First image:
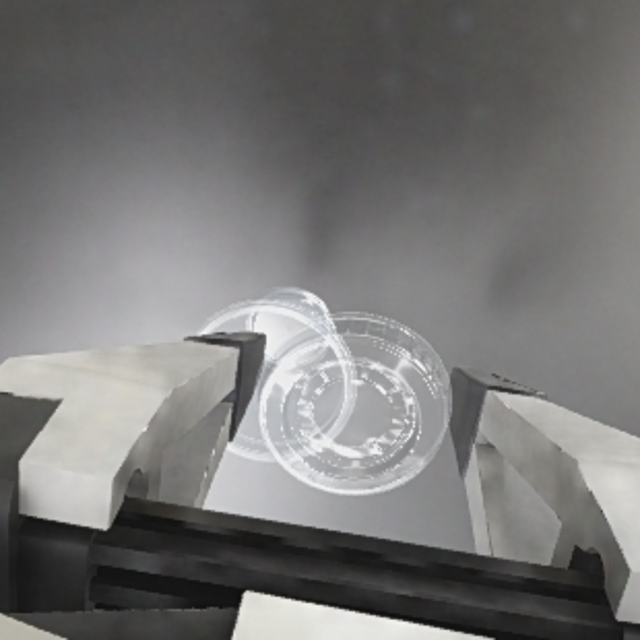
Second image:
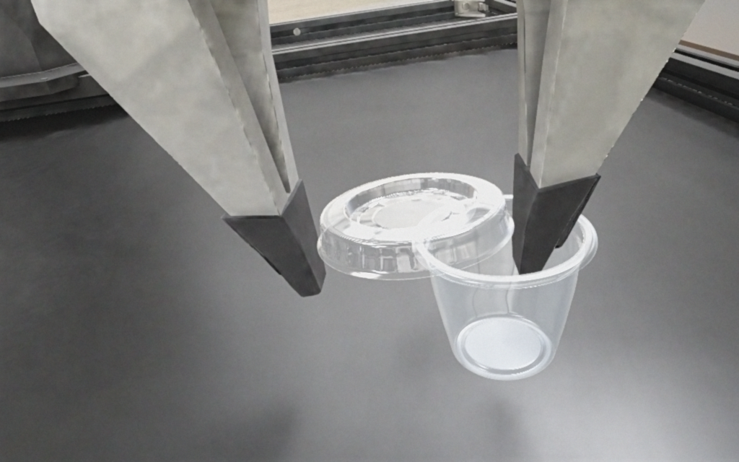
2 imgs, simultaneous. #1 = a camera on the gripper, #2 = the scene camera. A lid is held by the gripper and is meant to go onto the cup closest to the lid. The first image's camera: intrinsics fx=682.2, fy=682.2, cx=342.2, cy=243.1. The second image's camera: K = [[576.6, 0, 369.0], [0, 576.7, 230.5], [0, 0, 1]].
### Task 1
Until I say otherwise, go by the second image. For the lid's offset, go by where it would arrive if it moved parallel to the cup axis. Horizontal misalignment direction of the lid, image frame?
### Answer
left
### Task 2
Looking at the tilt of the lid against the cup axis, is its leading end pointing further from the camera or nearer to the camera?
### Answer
Nearer
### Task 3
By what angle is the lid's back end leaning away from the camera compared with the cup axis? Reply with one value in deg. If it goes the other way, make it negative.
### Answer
4
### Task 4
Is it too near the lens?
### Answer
Yes
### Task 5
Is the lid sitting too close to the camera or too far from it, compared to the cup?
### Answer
Too close
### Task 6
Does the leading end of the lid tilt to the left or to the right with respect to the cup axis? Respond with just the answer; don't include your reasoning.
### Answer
Right
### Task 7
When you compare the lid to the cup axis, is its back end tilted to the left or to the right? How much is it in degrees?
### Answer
Left, 2°
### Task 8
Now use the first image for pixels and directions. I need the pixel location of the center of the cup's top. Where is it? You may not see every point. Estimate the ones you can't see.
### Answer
[267, 385]
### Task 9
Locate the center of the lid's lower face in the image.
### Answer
[352, 402]
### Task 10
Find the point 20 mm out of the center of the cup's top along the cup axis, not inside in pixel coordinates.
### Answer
[251, 429]
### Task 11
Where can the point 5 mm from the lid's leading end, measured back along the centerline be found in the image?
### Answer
[351, 414]
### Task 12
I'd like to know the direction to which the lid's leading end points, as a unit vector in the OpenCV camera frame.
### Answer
[0.06, -0.34, 0.94]
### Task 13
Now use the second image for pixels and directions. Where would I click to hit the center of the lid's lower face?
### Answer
[413, 231]
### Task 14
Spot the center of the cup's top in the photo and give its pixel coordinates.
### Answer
[501, 232]
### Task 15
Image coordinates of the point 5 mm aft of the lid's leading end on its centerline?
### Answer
[411, 212]
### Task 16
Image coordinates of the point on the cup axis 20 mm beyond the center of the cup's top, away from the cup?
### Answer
[500, 154]
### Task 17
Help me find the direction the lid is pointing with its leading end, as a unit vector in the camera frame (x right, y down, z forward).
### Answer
[0.14, 0.91, 0.40]
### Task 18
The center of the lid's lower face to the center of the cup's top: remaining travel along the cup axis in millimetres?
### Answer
2.8 mm
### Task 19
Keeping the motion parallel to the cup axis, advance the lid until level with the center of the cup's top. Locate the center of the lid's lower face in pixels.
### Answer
[414, 241]
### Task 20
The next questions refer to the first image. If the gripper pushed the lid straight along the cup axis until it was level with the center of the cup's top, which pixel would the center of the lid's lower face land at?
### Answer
[353, 396]
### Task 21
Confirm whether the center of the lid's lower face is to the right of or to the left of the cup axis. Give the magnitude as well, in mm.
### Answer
Right, 20.8 mm
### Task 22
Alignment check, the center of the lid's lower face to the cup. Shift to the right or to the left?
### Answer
Left
